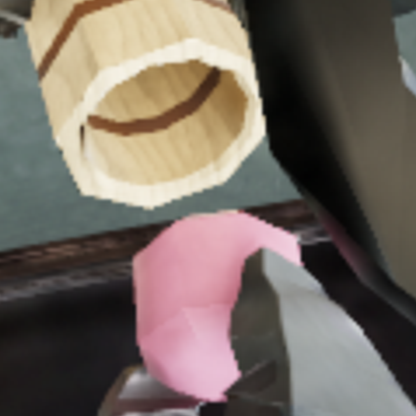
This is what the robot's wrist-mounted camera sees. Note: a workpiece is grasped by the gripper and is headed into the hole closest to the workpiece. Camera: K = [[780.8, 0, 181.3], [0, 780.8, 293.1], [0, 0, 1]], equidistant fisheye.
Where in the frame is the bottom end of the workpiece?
(214, 245)
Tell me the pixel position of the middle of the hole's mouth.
(170, 132)
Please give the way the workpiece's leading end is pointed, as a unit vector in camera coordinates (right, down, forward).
[-0.07, -0.83, 0.55]
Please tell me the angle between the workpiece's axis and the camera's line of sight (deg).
54
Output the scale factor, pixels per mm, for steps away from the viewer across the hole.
3.5
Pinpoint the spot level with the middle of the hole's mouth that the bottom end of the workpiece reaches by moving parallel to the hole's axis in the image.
(168, 131)
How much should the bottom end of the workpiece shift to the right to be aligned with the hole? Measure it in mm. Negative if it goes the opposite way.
0.2
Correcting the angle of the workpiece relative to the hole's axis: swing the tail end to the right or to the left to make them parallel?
Right
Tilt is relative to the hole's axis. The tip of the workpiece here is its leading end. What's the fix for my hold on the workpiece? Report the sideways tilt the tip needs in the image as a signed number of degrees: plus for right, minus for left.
-12°
